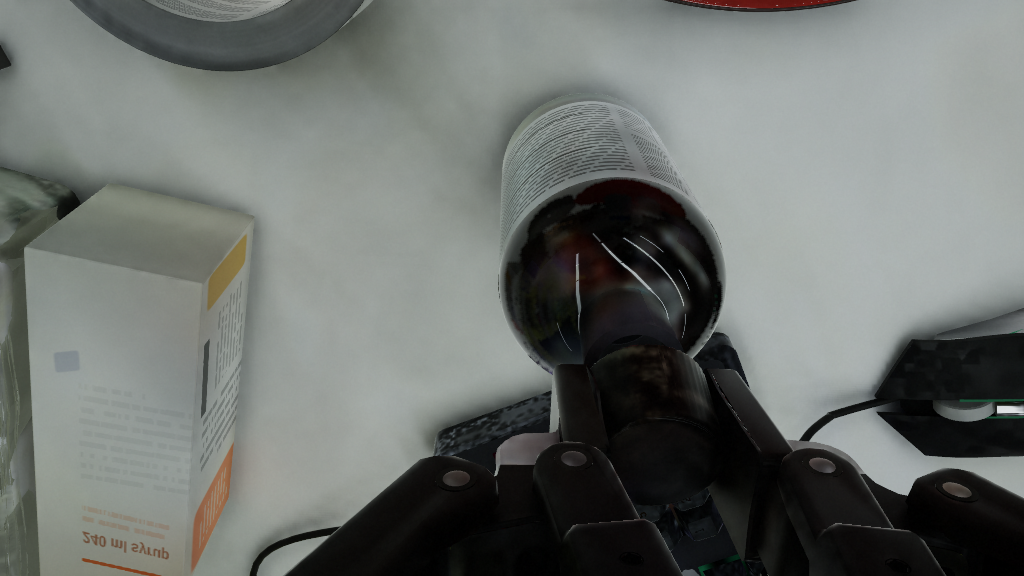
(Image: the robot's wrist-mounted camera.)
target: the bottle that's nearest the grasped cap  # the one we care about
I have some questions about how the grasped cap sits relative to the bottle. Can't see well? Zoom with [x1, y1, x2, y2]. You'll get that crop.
[550, 290, 800, 540]
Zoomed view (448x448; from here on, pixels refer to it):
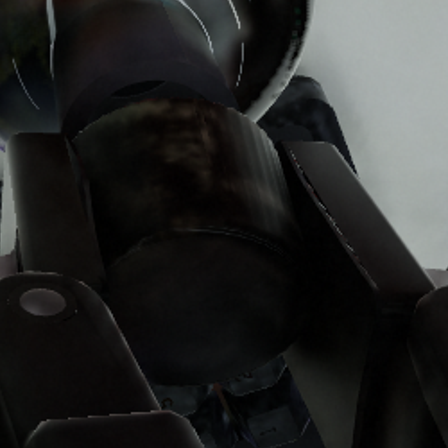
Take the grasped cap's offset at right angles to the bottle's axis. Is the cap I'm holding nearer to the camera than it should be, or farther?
It's farther than it should be.
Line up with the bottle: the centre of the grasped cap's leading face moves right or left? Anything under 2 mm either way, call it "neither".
neither
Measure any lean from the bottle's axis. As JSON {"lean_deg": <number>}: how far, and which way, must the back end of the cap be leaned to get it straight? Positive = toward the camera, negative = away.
{"lean_deg": 9}
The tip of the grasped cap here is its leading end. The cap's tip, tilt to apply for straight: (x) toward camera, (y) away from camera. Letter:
y
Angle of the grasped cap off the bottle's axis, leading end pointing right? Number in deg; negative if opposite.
2
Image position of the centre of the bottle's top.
(151, 138)
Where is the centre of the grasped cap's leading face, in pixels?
(164, 181)
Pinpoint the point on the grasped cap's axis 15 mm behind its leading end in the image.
(184, 277)
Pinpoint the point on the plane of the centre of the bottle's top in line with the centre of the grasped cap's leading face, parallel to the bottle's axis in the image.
(157, 155)
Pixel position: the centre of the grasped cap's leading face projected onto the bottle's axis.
(158, 164)
